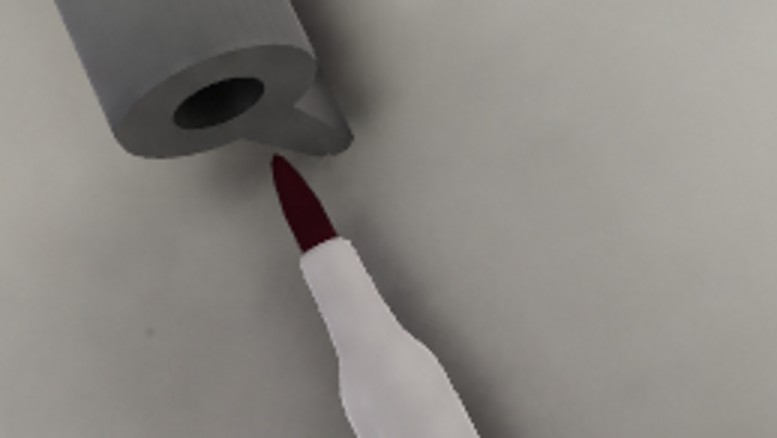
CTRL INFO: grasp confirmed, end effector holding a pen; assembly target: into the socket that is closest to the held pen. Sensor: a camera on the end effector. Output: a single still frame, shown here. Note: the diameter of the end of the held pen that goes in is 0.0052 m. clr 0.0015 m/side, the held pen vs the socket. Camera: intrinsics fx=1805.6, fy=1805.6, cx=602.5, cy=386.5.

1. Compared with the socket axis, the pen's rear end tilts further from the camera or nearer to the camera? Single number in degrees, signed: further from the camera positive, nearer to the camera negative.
4
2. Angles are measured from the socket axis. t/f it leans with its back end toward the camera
false
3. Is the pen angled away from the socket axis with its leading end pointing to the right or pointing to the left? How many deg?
2° left
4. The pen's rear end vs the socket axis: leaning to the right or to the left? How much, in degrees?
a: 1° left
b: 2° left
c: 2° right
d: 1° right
c
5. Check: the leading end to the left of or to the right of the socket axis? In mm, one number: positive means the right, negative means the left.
2.4
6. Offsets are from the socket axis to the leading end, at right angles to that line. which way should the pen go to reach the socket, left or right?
left
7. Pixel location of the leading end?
[274, 154]
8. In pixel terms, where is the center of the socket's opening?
[218, 103]
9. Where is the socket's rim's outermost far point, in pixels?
[227, 121]
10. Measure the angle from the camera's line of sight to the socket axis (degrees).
66
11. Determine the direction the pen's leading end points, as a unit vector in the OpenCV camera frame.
[-0.46, -0.88, 0.11]
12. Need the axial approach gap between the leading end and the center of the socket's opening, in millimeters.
5.9
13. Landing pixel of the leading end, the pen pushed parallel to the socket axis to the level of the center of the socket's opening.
[246, 94]
